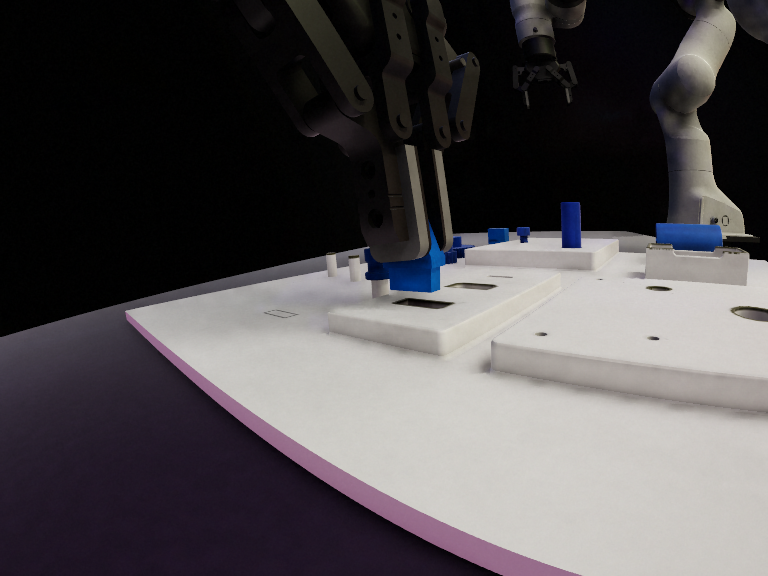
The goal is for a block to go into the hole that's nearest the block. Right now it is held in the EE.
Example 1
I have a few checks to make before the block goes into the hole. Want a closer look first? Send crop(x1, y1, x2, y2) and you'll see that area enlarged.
crop(350, 240, 480, 370)
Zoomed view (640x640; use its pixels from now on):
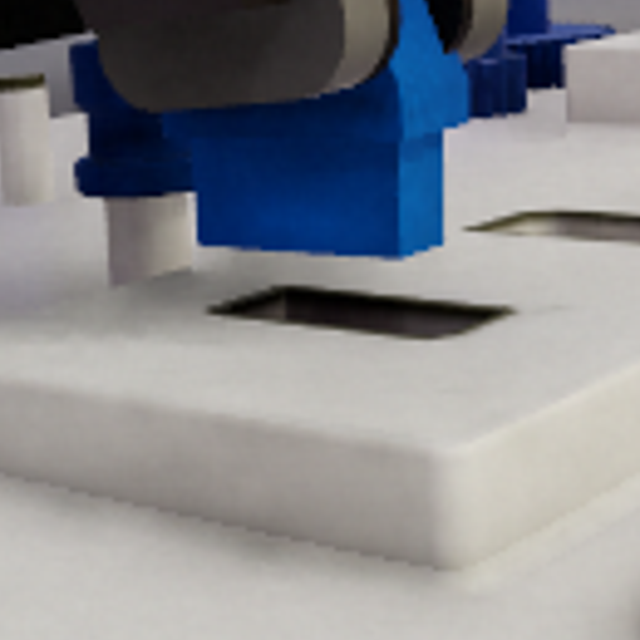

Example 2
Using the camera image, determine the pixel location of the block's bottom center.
(319, 245)

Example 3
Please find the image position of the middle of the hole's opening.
(356, 310)

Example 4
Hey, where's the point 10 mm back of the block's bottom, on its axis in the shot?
(312, 111)

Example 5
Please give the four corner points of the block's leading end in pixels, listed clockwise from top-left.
(196, 246), (243, 231), (446, 244), (403, 261)

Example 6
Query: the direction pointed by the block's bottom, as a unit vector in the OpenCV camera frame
[0.06, 0.98, 0.18]

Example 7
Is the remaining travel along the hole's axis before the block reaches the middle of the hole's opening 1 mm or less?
No

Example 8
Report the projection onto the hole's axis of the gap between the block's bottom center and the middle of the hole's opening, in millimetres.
4.8 mm

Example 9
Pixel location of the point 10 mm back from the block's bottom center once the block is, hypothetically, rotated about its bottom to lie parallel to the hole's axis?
(311, 111)

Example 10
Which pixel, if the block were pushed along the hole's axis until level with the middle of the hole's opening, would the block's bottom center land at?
(323, 308)

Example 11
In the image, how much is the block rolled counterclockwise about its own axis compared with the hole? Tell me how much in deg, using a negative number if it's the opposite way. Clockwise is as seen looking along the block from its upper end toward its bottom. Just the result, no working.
6

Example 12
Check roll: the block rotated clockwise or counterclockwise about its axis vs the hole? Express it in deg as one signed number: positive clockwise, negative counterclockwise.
-6

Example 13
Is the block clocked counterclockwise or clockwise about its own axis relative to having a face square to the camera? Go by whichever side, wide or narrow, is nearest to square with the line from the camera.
Clockwise

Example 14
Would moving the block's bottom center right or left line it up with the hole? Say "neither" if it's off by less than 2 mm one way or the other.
Right

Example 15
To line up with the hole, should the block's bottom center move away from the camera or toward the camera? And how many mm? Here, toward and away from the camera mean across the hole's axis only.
Toward, 1.3 mm
